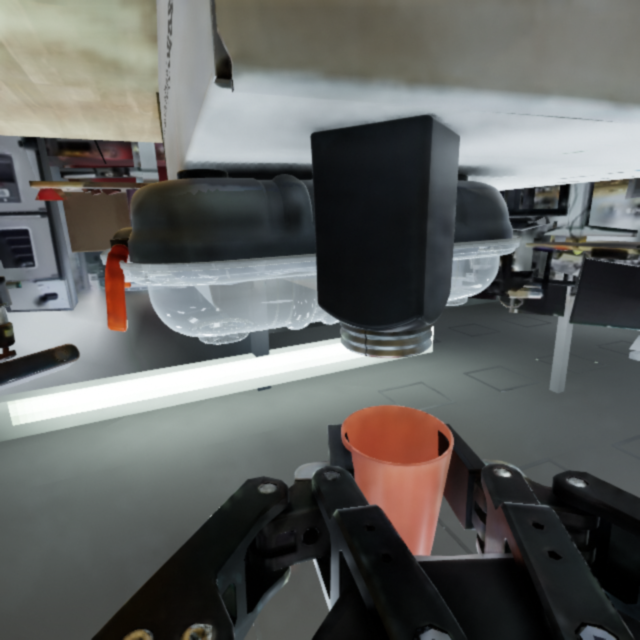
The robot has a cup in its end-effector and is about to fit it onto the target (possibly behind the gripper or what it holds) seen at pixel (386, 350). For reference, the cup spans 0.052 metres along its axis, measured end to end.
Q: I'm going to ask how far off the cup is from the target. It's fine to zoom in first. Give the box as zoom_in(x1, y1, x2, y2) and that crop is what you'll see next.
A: zoom_in(270, 280, 550, 560)
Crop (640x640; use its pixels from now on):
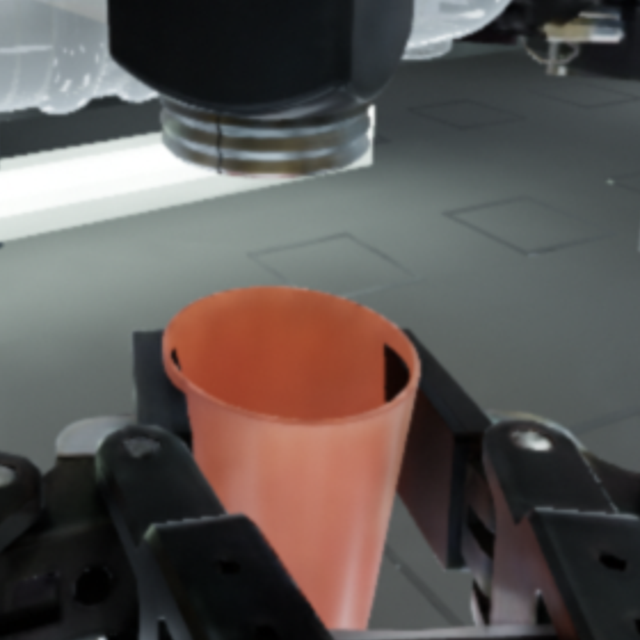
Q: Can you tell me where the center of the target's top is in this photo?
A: (265, 160)
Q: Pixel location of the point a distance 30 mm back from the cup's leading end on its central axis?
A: (281, 502)
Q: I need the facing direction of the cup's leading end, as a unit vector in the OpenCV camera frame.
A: [-0.01, -0.97, -0.25]
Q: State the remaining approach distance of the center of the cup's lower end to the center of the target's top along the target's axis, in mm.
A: 31.2 mm
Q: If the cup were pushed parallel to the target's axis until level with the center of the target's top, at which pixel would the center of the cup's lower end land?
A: (292, 157)
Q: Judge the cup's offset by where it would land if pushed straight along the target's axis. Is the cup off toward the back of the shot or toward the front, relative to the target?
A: Toward the back
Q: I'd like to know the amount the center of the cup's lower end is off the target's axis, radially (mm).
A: 4.5 mm
